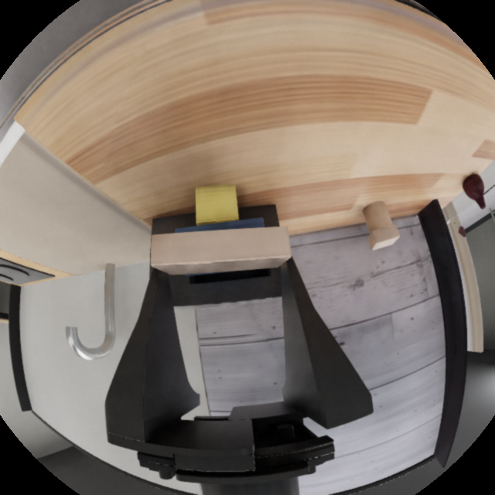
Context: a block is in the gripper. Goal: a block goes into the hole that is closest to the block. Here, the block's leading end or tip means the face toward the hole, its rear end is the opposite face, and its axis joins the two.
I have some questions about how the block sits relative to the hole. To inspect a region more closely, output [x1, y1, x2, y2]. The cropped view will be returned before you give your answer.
[150, 200, 340, 390]
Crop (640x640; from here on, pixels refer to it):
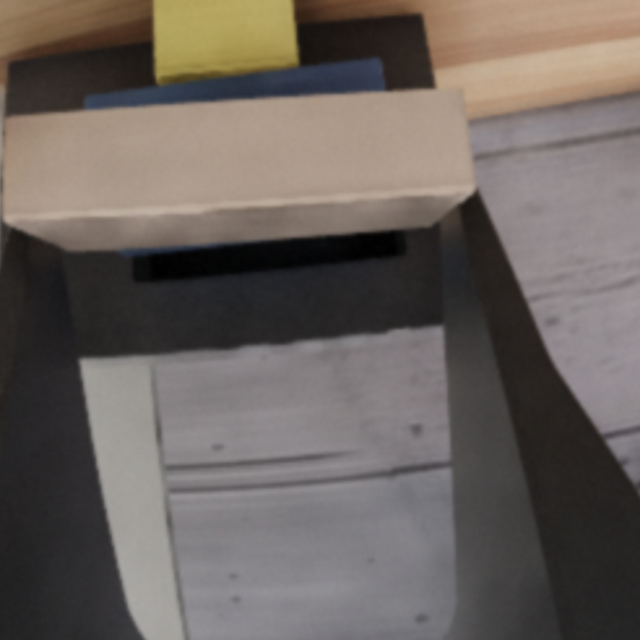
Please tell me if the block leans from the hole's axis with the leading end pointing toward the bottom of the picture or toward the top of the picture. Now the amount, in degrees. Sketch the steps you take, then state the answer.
Leading end at [245, 199]
20 mm back along its center line: [236, 169]
If it were straight, that would be at [228, 157]
The difference has a component of 11.8 px toward the bottom of the picture
At about 7.23 px/mm, that's 11.8 / 7.23 = 1.6 mm
Its rear end leans asin(1.6 / 20) = 5° that way, so its leading end points toward the top of the picture
Answer: 5° up
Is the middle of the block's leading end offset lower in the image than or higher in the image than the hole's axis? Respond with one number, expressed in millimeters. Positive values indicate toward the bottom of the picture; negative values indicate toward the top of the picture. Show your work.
Leading end at [245, 199], hole at [265, 236]
Gap along the axis ≈ 41.4 mm
Pushed straight in, it lands at [267, 251]
Its miss has a component of 14.9 px toward the bottom of the picture
Scale that way ≈ 4.51 px/mm
Offset = 14.9 / 4.51 = 3.3 mm
Answer: 3.3
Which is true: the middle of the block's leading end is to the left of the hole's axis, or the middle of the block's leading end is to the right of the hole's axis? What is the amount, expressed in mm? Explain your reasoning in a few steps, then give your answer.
Leading end at [245, 199], hole at [265, 236]
Gap along the axis ≈ 41.4 mm
Pushed straight in, it lands at [267, 251]
Its miss has a component of 2.2 px to the right
Scale that way ≈ 4.58 px/mm
Offset = 2.2 / 4.58 = 0.5 mm
Answer: 0.5 mm right
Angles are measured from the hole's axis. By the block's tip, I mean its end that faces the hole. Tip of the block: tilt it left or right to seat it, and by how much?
Right by 3°
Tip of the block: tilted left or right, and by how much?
Left by 3°
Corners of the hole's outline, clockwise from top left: [130, 216], [398, 188], [407, 255], [132, 283]
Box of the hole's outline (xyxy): [130, 188, 407, 283]
